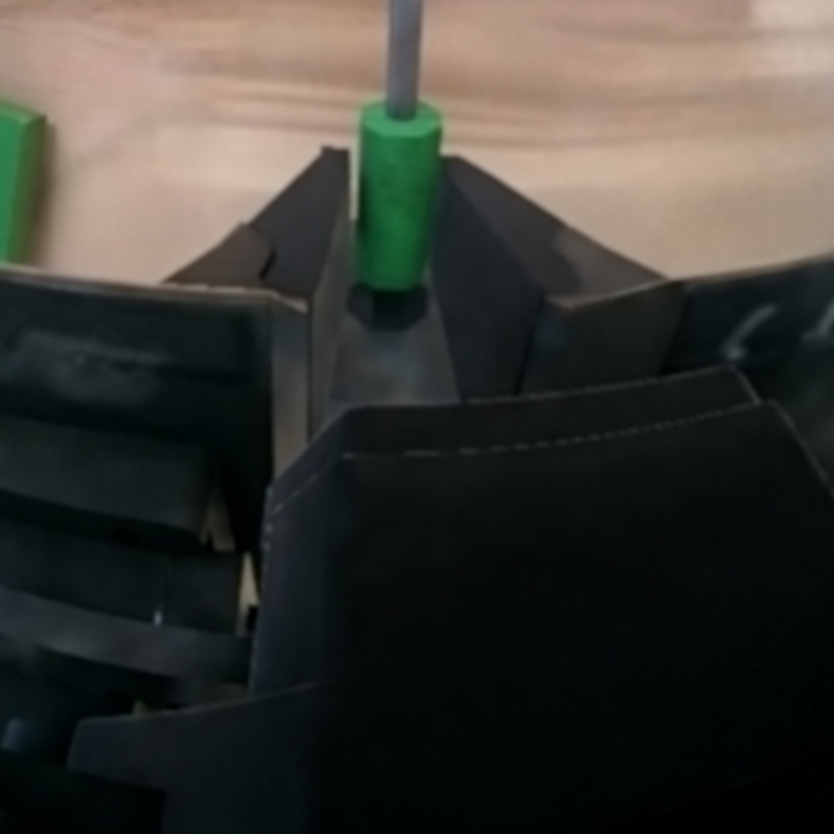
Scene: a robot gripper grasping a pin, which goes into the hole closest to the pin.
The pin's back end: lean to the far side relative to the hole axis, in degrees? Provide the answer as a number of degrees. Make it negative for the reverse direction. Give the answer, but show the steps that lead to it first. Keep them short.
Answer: If it were straight, the pin would be seen about 43° from end-on
It's seen about 50° from end-on
Its back end leans 50 - 43 = 7° to the far side, so its leading end points to the near side
Final answer: +7
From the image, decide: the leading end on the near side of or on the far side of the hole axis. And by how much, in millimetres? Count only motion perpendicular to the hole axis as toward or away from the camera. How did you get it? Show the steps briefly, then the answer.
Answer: Leading end at (391, 266), hole at (388, 300)
Gap along the axis ≈ 6.4 mm
Pushed straight in, it lands at (389, 289)
Its miss has a component of 11.2 px to the far side
Scale that way ≈ 4.05 px/mm
Offset = 11.2 / 4.05 = 2.8 mm
Final answer: far side, 2.8 mm
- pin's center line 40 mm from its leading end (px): (404, 59)
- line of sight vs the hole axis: 40°
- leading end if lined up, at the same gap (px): (390, 277)
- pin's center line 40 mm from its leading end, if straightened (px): (400, 73)
